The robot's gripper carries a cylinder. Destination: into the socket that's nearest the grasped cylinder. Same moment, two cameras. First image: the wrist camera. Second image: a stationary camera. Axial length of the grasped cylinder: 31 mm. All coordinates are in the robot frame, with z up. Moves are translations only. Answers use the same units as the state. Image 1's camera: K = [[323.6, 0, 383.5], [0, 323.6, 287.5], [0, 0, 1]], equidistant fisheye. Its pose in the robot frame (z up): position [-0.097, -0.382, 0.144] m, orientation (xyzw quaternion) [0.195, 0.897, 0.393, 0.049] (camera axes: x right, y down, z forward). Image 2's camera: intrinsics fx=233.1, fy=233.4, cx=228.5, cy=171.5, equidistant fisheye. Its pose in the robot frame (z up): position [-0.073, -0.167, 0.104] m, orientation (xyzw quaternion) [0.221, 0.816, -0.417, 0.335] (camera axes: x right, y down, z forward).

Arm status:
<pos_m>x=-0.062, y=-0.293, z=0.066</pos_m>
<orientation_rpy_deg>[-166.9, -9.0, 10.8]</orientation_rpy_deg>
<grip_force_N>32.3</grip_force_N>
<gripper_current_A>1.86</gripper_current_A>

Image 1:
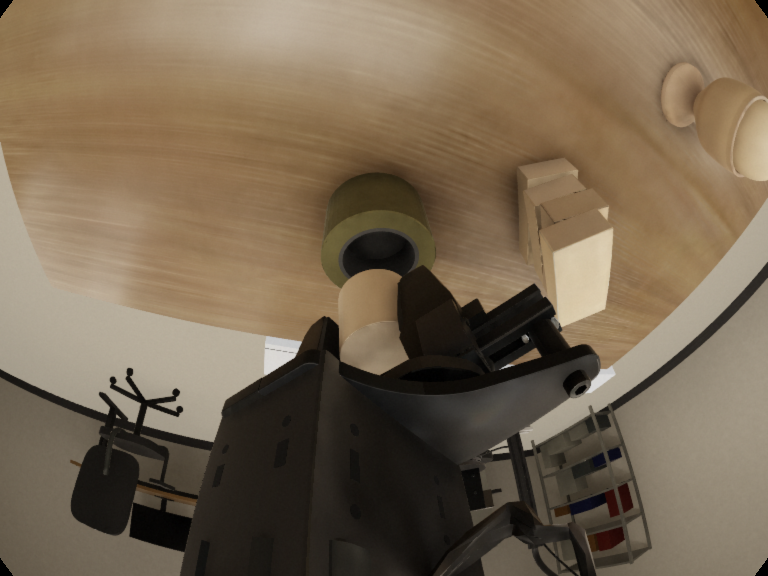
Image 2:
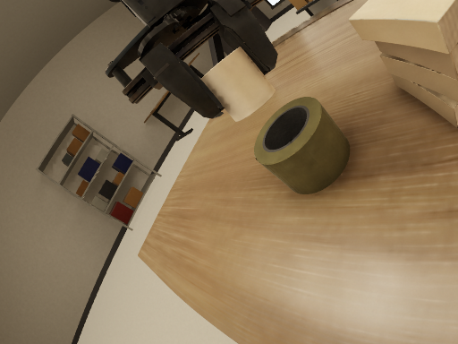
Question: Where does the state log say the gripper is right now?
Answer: x=-0.062, y=-0.293, z=0.066

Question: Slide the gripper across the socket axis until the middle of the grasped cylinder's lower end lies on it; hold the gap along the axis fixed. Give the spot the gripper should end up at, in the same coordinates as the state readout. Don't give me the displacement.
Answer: x=-0.065, y=-0.292, z=0.066

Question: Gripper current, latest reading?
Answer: 1.86 A
